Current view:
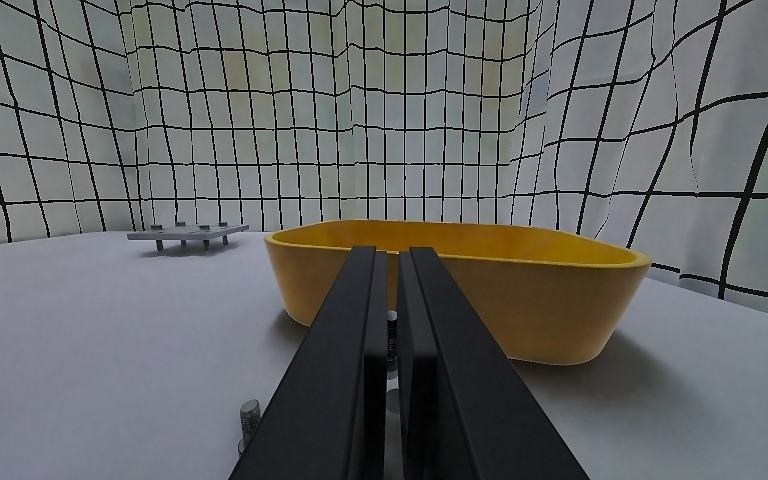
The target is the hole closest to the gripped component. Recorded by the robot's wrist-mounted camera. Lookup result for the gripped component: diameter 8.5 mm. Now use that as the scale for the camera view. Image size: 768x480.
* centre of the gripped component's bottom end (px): (388, 367)
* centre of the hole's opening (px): (397, 400)
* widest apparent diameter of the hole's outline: 28 px
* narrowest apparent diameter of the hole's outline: 25 px
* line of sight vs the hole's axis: 43 deg
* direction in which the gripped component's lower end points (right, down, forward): [-0.02, 0.86, 0.51]
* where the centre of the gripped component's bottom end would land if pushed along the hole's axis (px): (387, 405)
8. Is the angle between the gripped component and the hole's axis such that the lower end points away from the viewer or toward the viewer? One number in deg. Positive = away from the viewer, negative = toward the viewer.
+20
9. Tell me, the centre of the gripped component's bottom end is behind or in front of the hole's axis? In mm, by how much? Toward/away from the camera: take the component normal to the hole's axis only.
2.1 mm in front
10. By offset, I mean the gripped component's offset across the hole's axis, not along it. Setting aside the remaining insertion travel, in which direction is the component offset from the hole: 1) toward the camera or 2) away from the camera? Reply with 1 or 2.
1
